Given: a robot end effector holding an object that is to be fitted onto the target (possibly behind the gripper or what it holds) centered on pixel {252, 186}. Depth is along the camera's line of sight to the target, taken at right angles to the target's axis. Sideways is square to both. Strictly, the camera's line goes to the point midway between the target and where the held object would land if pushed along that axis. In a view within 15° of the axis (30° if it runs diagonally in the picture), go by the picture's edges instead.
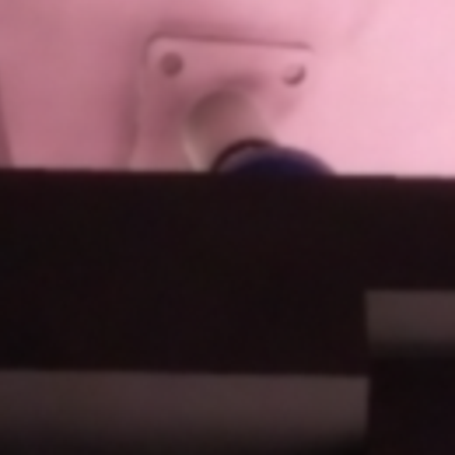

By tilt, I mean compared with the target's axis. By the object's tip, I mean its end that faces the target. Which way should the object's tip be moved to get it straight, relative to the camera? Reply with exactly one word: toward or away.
toward
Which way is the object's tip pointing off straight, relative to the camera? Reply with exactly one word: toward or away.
away
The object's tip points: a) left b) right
b
